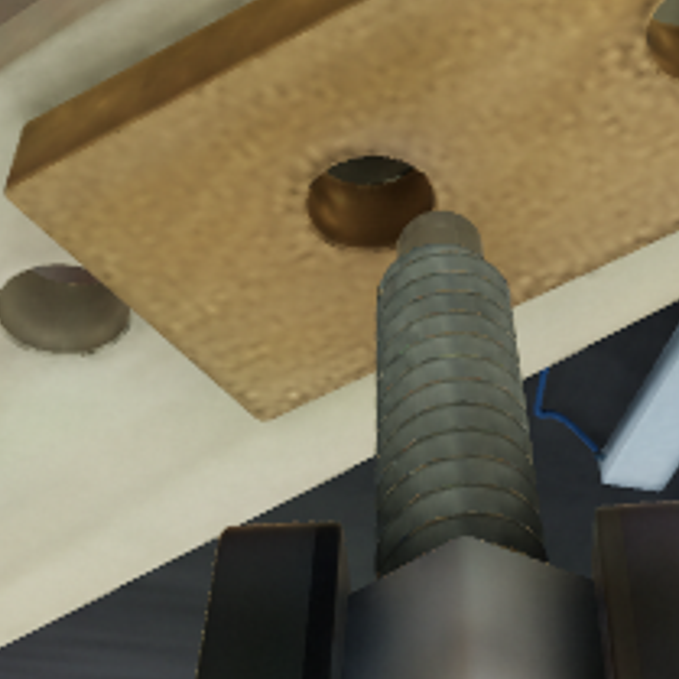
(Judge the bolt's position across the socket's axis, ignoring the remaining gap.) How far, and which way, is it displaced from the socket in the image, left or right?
6.0 mm right
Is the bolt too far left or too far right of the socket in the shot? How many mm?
Right, 6.0 mm
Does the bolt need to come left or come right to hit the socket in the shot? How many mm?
Left, 6.0 mm
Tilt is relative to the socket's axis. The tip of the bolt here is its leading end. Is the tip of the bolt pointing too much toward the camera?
No
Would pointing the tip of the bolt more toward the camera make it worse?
No
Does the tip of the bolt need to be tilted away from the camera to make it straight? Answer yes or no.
no
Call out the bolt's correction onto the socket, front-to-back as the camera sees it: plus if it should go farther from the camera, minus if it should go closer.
+5.7 mm
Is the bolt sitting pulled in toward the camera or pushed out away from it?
Pulled in toward the camera, 5.7 mm.
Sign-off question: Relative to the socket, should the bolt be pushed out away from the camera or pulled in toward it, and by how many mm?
Out away from the camera, 5.7 mm
